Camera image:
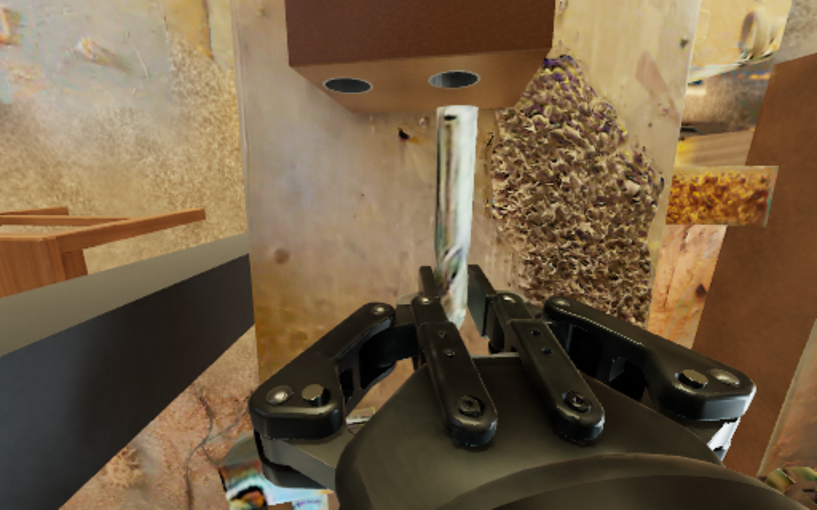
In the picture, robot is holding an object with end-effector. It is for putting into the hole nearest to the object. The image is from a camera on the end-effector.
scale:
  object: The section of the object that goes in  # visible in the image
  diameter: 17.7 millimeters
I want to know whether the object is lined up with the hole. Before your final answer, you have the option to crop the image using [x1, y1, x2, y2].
[340, 60, 570, 290]
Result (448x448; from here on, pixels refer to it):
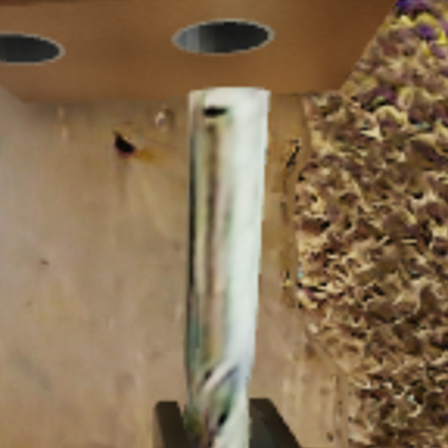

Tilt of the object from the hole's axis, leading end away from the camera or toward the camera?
Toward

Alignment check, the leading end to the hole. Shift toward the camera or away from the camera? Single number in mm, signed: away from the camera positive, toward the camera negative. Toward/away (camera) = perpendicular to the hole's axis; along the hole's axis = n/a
-0.7

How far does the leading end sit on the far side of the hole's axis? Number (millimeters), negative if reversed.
0.7

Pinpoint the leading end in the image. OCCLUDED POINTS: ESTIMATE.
[228, 93]

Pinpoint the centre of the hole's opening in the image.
[222, 38]

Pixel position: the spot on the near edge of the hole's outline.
[222, 21]

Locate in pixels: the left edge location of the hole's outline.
[176, 40]

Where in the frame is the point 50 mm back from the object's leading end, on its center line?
[220, 311]

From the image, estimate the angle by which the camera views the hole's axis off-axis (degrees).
73 degrees

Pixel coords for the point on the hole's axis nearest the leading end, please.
[221, 92]

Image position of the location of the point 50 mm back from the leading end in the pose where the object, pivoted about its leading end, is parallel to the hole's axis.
[223, 314]

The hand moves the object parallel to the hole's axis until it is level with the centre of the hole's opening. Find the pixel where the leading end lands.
[230, 39]
